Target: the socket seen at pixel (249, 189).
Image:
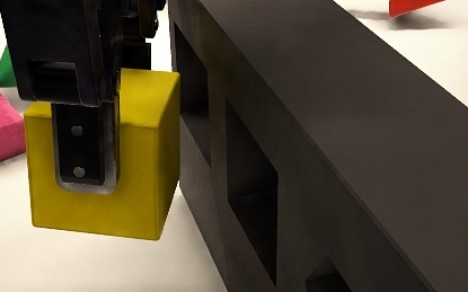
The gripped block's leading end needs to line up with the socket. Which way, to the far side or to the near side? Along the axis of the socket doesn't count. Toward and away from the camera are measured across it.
near side
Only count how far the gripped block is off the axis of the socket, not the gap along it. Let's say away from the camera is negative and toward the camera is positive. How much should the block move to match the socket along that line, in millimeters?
+20 mm
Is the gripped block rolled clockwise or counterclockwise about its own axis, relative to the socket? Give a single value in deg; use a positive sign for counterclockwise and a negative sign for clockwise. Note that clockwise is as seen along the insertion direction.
6.2
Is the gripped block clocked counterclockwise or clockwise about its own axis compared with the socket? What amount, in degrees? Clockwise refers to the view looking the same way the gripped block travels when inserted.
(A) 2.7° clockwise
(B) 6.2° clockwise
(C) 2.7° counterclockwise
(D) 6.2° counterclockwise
D
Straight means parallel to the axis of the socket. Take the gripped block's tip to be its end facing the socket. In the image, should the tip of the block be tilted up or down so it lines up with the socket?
up
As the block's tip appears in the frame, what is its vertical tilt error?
Tip tilted down
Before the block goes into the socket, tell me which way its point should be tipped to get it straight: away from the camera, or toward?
Away
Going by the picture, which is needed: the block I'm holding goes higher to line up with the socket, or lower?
lower
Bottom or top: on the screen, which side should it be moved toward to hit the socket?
bottom
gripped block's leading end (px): (171, 154)
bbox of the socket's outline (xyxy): [225, 95, 278, 290]
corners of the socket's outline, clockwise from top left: (225, 95), (278, 173), (276, 290), (227, 201)
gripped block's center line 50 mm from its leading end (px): (48, 142)
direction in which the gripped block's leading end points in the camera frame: [0.98, 0.08, -0.16]
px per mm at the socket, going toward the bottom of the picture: 2.8
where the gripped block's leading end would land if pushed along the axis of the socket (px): (224, 143)
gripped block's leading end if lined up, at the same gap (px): (192, 202)
